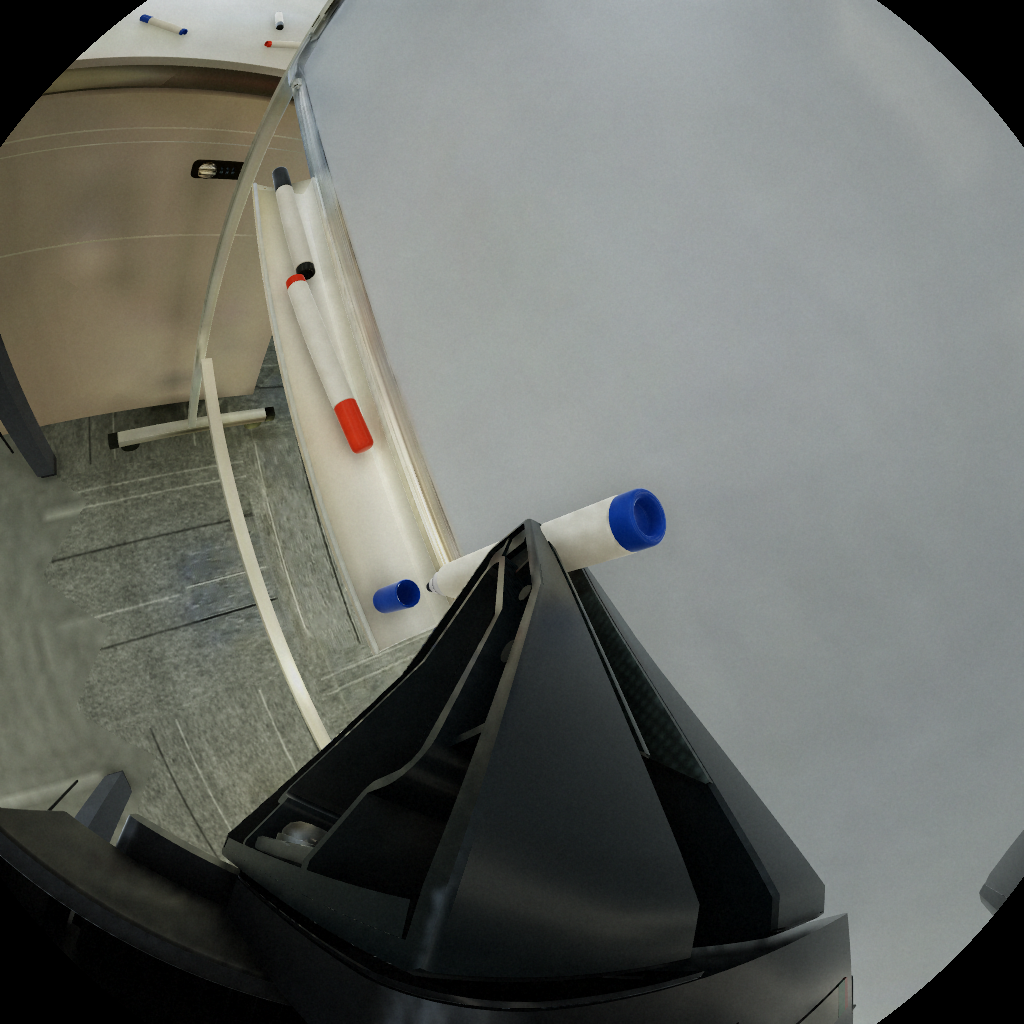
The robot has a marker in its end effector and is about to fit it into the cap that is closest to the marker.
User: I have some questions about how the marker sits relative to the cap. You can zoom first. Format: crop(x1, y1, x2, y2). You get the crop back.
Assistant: crop(340, 520, 480, 660)
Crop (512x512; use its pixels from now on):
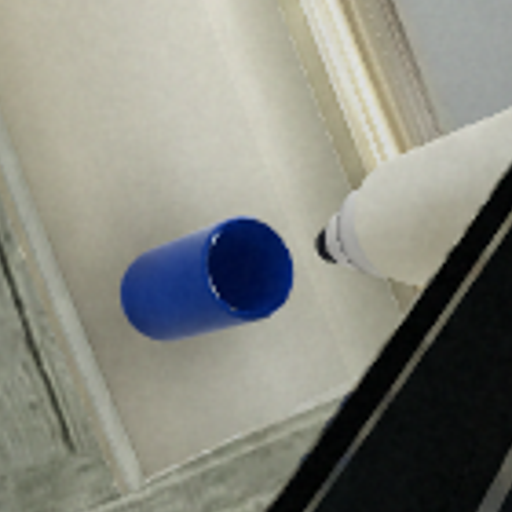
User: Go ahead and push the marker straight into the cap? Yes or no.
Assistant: No. Tilt the marker's back end 8 deg to the far side, pivoting on its leading end. Shift the marker 1.9 mm to the near side. Then push it straight in.
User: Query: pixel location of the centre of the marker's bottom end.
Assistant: [322, 247]
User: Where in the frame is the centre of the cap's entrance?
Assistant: [249, 267]
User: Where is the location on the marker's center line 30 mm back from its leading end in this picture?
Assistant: [464, 204]
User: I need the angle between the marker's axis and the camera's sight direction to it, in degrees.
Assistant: 23 deg
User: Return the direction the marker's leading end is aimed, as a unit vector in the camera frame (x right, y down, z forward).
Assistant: [-0.54, 0.26, 0.80]
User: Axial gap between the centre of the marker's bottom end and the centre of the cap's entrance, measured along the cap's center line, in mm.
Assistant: 11.9 mm
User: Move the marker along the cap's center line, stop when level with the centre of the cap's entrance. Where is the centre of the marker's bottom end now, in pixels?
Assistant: [265, 266]
